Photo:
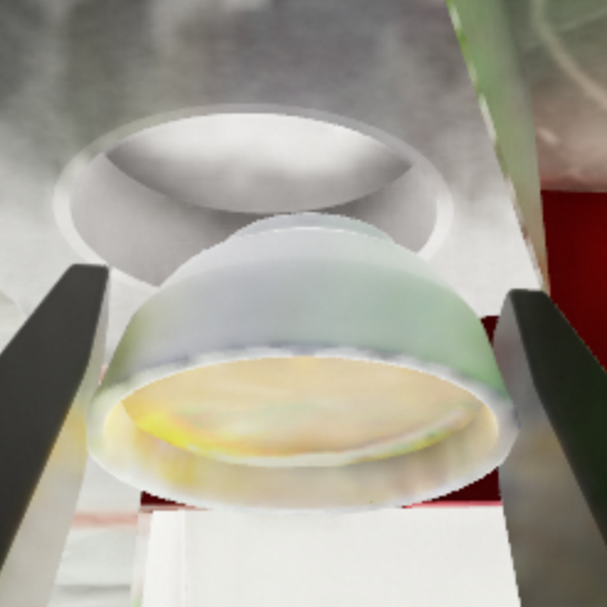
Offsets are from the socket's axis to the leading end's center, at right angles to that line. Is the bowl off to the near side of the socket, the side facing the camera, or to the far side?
far
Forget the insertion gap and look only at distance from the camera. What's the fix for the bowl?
Move it toward the camera.
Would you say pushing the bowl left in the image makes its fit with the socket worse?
No
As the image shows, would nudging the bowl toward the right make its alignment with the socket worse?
Yes
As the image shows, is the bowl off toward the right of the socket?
Yes
